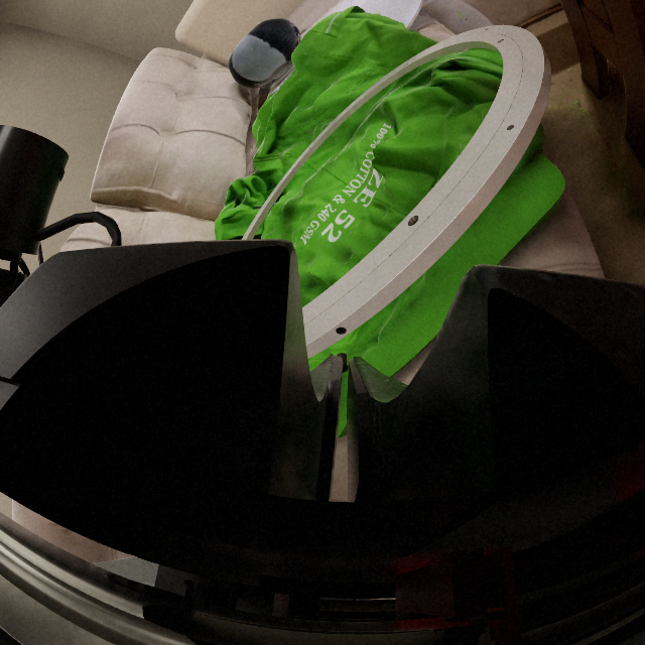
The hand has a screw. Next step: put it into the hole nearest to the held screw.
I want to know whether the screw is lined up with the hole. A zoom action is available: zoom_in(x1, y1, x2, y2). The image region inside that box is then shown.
zoom_in(290, 290, 400, 400)
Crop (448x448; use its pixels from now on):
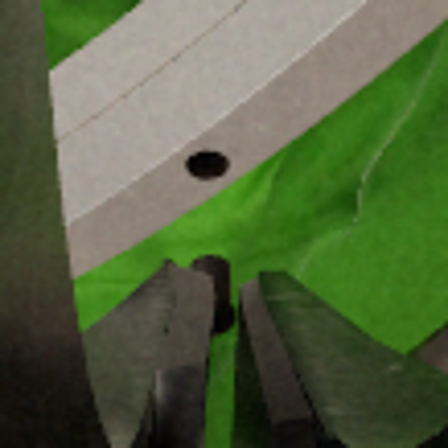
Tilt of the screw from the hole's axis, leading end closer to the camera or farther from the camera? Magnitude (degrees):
Unclear from this view: somewhere between 24° closer and 9° farther. I'd look again from closer, or from another side.
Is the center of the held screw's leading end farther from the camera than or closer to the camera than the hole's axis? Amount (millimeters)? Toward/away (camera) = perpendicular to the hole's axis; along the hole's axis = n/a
6 mm farther
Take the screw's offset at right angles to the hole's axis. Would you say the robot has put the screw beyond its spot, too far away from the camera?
Yes
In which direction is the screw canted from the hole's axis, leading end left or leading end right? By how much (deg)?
Can't tell exactly from this view: somewhere between 27° left and 6° right. A closer look or another angle would help.
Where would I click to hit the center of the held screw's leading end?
(209, 267)
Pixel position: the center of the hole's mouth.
(207, 165)
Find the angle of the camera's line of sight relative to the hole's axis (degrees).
48
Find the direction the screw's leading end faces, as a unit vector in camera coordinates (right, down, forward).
[0.02, -0.75, 0.66]
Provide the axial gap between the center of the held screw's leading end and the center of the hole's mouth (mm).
8
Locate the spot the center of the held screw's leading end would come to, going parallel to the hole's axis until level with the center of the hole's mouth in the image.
(208, 204)
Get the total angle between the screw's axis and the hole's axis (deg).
2
